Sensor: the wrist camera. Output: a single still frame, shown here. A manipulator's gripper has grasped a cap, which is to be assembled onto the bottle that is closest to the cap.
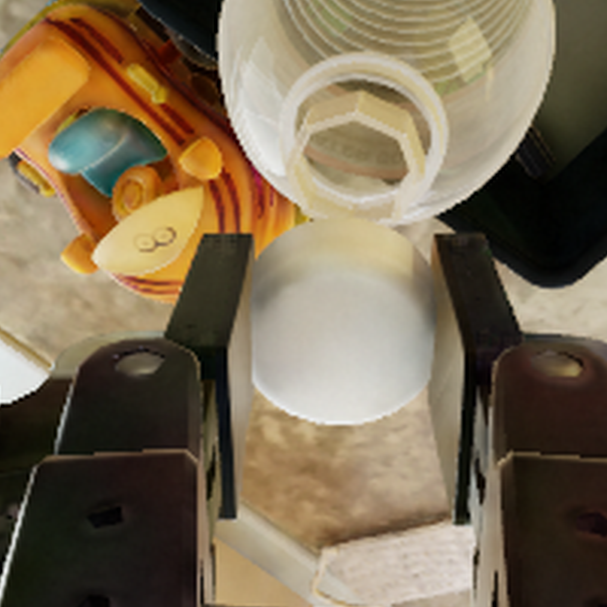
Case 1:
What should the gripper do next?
Tilt the cap's back end 7 deg left and 5 deg to the far side, pivoting on its leading end. Shift the cap 2.4 mm left and 4.8 mm to the near side. Then guide it straight on.
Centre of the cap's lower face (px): (339,304)
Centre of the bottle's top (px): (352,175)
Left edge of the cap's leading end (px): (242,288)
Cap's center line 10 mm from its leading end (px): (340,345)
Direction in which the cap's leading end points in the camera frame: [0.04, -0.53, 0.85]
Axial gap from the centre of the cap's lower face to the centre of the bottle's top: 27.5 mm
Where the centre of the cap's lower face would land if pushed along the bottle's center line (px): (361,205)
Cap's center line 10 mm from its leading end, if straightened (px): (330,349)
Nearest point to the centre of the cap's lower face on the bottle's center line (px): (329,272)
